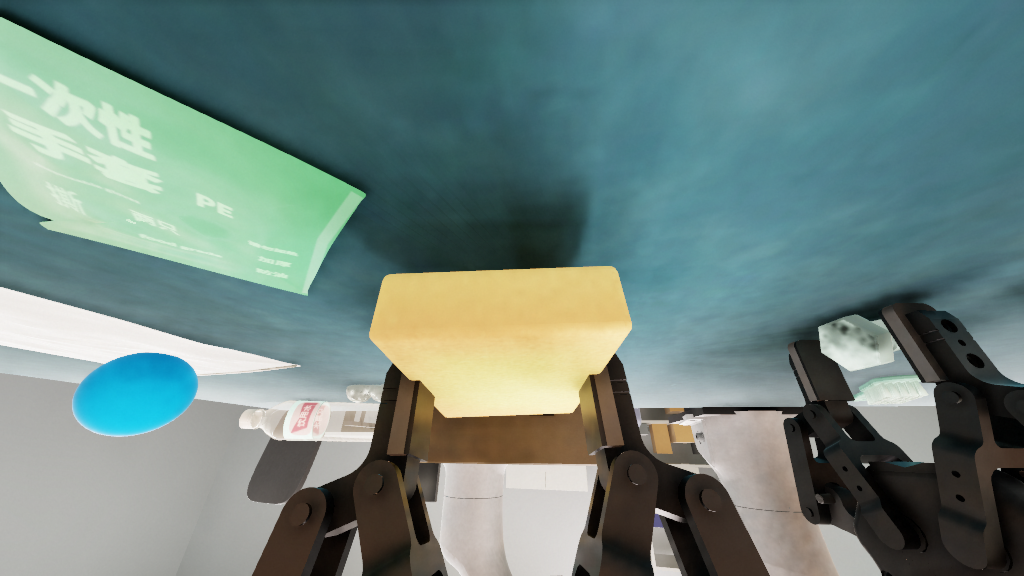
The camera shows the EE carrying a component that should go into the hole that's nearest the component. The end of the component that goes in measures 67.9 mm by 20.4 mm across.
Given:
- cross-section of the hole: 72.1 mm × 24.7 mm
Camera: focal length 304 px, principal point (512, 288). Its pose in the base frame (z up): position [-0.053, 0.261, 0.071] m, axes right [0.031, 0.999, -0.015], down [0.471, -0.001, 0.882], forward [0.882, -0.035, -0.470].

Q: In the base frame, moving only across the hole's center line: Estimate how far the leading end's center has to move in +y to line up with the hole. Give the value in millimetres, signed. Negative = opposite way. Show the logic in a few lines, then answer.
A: Move right ≈ -6.3 mm, along [0.00, 1.00, -0.02]
Move down in the image ≈ -5.6 mm, along [0.00, 0.02, 1.00]
y: -6.3 × 1.0 + -5.6 × 0.02 = -6.4 mm
Final answer: -6.4

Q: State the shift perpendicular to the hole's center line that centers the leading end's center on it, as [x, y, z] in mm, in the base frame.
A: [0.0, -6.3, -5.5]

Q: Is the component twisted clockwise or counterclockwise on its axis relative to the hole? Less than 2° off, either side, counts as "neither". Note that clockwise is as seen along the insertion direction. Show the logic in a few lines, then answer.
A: Across its leading end, its midline runs from (446, 398) to (571, 393)
Matched to the hole, that would run from (446, 395) to (571, 396)
So it's rolled about 3° counterclockwise
Final answer: counterclockwise

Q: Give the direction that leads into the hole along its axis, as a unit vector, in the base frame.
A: [1.00, 0.00, 0.00]

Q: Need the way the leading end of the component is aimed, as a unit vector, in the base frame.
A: [1.00, 0.00, 0.09]

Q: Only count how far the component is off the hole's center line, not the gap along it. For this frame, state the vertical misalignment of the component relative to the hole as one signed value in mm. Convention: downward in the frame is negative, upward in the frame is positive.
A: -5.6 mm

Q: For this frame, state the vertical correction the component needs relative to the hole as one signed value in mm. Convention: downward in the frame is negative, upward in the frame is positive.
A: +5.6 mm

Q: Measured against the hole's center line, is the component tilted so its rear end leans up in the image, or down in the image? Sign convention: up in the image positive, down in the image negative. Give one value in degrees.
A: 5

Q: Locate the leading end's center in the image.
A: (508, 395)

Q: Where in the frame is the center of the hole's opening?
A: (500, 394)

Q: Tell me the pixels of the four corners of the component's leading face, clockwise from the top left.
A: (447, 379), (568, 374), (574, 413), (444, 418)

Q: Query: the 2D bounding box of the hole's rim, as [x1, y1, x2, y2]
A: [441, 373, 559, 415]

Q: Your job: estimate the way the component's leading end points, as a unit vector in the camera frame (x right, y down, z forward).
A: [0.03, 0.55, 0.83]

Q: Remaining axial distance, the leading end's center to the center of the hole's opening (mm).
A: Can't tell exactly when looking along the axis: about 23 to 45 mm. A look from the side would help.

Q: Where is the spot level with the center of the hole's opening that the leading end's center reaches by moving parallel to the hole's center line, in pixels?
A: (510, 403)

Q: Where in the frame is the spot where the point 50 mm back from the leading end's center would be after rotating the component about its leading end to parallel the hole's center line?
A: (503, 375)

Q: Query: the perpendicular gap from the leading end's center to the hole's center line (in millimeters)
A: 8.4 mm
